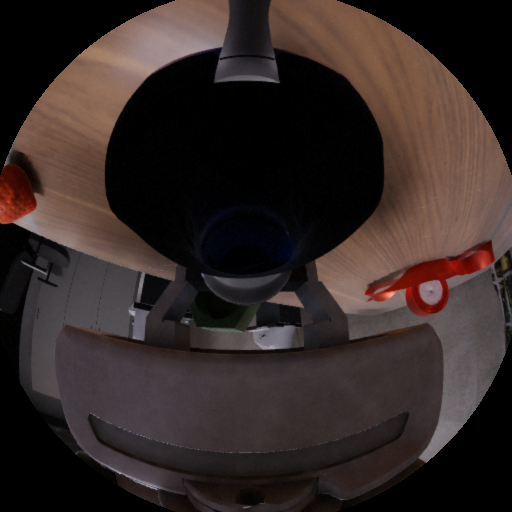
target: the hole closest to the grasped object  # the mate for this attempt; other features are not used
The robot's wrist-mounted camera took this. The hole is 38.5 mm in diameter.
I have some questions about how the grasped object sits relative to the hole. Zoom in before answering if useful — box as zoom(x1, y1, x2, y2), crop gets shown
zoom(100, 120, 350, 370)
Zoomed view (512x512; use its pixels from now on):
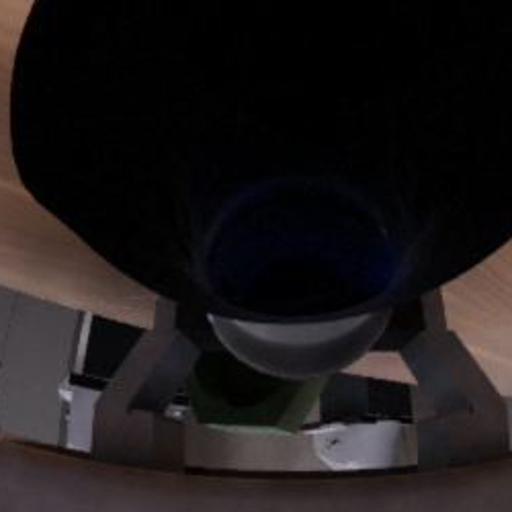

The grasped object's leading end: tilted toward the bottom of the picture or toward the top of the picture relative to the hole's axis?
Up

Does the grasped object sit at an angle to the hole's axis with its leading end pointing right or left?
Left

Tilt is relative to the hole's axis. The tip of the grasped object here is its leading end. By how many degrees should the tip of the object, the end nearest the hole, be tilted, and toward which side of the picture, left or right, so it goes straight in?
10° to the right

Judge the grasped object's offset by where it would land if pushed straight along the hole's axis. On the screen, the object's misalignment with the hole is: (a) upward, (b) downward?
(a) upward

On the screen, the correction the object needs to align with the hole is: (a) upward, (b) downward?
(b) downward
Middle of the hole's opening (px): (239, 357)
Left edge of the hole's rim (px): (193, 357)
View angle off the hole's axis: 25°
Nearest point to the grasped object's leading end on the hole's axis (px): (218, 339)
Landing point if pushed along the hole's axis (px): (310, 342)
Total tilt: 17°
